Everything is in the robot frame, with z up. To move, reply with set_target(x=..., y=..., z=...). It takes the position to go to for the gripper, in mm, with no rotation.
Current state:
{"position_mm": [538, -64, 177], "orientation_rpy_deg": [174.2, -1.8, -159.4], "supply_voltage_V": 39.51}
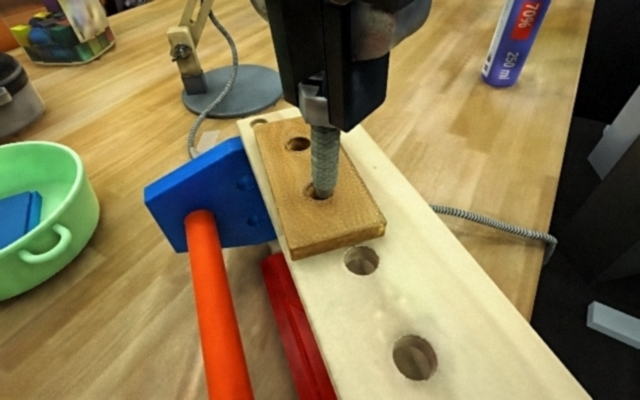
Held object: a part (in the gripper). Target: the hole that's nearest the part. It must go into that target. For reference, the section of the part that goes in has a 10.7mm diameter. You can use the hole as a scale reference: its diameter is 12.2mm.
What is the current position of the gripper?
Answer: [538, -64, 177]
